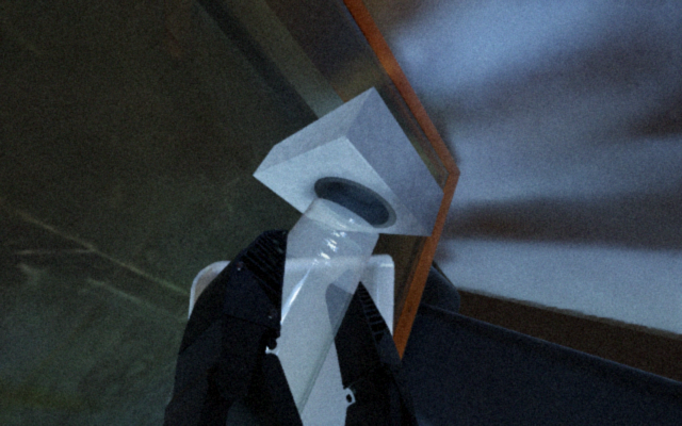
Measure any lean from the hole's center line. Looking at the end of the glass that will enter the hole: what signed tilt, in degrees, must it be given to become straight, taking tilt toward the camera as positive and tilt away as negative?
-9°
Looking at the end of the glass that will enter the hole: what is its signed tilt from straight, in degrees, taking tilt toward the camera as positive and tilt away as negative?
9°
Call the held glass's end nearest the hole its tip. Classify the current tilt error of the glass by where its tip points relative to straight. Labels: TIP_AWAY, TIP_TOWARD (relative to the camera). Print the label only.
TIP_TOWARD
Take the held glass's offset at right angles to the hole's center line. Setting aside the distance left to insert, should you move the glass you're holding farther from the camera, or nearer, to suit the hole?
Farther
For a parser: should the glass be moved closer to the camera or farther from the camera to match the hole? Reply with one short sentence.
It should be moved farther from the camera.
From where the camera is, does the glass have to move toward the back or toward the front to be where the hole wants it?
back
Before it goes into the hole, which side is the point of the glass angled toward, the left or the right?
It's angled toward the right.
